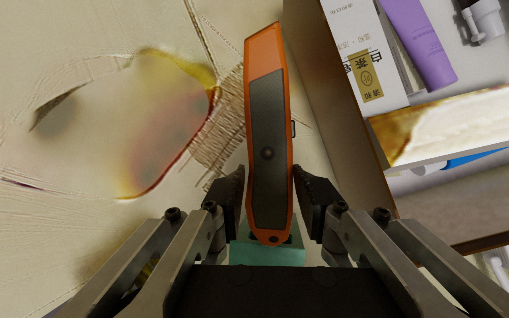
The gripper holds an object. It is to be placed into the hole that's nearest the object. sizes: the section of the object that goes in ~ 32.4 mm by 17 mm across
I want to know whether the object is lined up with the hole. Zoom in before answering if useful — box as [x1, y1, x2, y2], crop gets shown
[190, 40, 420, 270]
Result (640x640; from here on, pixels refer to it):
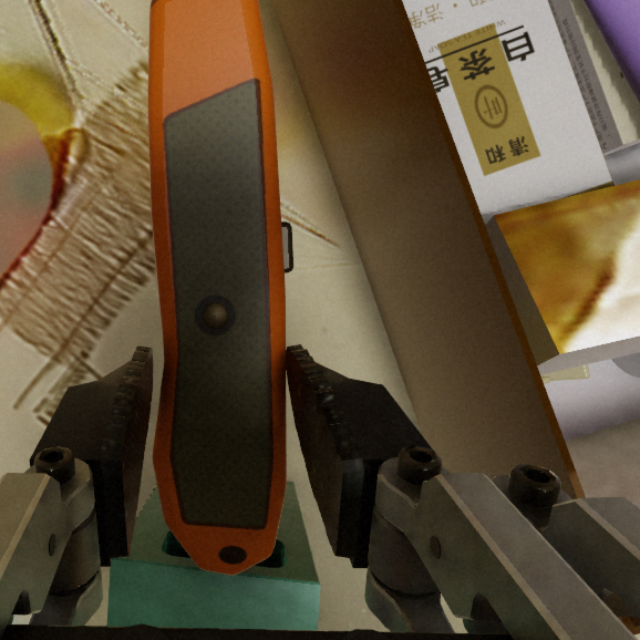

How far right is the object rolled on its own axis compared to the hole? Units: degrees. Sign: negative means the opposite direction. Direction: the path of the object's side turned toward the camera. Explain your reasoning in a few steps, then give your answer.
Across its leading end, its midline runs from (204, 561) to (247, 562)
Matched to the hole, that would run from (204, 560) to (247, 562)
So it's rolled about 1° right
=> +1

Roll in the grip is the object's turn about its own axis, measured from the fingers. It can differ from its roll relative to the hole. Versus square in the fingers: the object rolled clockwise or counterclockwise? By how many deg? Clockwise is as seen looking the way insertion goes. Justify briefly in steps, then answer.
Across its leading end, its midline runs from (204, 561) to (247, 562)
Square in the fingers, that would run from (204, 562) to (247, 560)
So it's rolled about 4° clockwise
=> clockwise, 4°

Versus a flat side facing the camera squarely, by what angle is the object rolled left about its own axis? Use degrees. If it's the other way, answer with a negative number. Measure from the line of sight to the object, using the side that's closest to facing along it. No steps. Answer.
+3

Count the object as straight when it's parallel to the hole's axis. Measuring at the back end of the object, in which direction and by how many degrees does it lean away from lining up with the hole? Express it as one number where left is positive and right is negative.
+5°

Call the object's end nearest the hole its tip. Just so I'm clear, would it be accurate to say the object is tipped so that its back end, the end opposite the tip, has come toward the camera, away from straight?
Yes

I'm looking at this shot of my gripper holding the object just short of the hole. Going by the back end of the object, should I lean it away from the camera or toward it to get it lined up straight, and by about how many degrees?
Away from the camera, 11°

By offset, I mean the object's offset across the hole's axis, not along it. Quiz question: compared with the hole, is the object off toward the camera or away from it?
Toward it
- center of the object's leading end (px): (225, 561)
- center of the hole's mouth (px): (224, 546)
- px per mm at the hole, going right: 3.3
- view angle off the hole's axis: 68°
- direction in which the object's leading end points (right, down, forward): [0.05, 0.98, 0.20]
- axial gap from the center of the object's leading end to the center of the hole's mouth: 4.0 mm
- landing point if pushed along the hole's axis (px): (224, 575)
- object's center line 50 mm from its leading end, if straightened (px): (237, 379)
